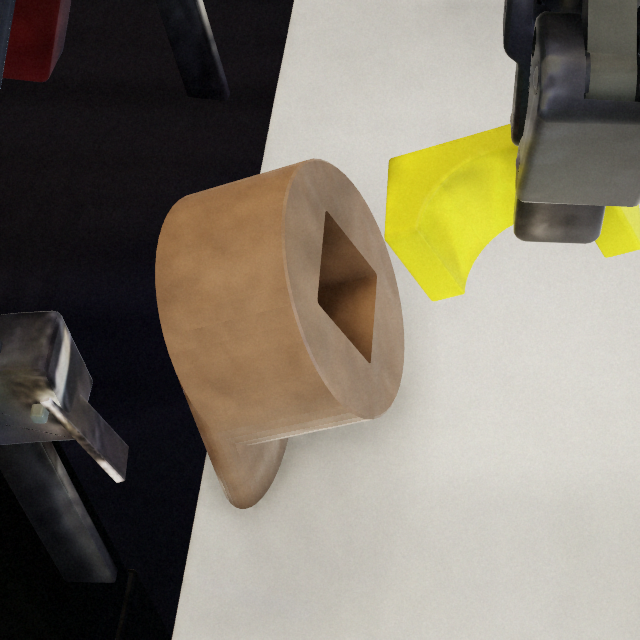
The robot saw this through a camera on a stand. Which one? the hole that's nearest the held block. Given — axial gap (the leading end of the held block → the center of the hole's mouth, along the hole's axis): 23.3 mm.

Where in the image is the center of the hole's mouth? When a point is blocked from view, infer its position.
(348, 287)

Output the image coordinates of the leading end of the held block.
(409, 231)

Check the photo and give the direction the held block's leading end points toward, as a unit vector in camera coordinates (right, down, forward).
[-0.88, 0.23, 0.42]

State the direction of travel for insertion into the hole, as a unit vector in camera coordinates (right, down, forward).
[-0.88, 0.22, 0.42]

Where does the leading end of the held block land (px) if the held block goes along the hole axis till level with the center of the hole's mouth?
(333, 251)

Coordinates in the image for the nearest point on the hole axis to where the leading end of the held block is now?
(423, 268)

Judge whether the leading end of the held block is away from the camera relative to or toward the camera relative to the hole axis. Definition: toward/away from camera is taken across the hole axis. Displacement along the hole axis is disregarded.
Toward

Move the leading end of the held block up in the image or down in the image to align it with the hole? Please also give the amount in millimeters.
Down, 11 mm

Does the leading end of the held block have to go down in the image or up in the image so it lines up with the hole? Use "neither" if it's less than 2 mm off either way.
Down

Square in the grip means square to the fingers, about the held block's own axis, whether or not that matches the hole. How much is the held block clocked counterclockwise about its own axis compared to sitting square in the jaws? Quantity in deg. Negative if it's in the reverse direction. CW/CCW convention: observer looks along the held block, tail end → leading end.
0.1

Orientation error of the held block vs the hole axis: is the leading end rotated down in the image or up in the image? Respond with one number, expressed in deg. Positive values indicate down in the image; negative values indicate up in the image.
1.1

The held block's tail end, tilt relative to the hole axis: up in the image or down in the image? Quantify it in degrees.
Up, 1.1 degrees
